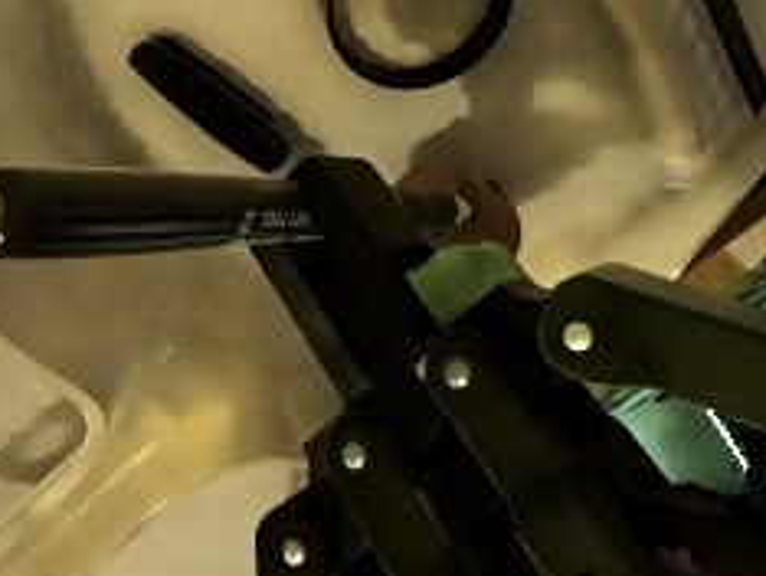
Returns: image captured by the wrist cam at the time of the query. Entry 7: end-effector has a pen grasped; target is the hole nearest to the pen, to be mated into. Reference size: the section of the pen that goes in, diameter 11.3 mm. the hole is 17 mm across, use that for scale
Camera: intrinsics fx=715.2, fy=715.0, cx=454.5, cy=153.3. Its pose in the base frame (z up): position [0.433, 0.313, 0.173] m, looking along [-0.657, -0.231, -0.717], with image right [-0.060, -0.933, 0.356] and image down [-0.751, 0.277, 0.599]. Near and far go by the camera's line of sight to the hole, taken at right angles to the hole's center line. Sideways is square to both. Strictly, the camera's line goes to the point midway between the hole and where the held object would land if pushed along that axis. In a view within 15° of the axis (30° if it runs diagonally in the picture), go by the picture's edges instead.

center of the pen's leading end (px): [466, 210]
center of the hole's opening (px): [430, 210]
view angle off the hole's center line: 28°
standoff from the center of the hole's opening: 3.2 mm
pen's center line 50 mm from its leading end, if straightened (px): [381, 159]
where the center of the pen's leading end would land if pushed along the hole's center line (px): [470, 212]
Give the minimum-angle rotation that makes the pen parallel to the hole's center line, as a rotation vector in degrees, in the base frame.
[-3, 10, -7]
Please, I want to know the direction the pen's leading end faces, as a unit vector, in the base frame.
[-0.68, -0.55, -0.48]
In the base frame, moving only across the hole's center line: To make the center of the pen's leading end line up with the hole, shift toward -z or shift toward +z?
-z
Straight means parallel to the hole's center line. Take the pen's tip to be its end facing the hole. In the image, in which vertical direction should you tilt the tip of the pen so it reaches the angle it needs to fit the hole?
Down
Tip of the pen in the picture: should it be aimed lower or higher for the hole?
lower
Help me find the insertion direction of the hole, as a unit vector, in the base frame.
[-0.82, -0.48, -0.32]
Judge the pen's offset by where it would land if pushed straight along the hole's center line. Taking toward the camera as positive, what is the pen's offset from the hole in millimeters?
11.4 mm
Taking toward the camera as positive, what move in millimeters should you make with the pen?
-11.4 mm
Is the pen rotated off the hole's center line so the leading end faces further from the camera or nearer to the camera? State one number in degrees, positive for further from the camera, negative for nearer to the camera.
6
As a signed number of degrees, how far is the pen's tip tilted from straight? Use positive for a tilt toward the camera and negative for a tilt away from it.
-6°
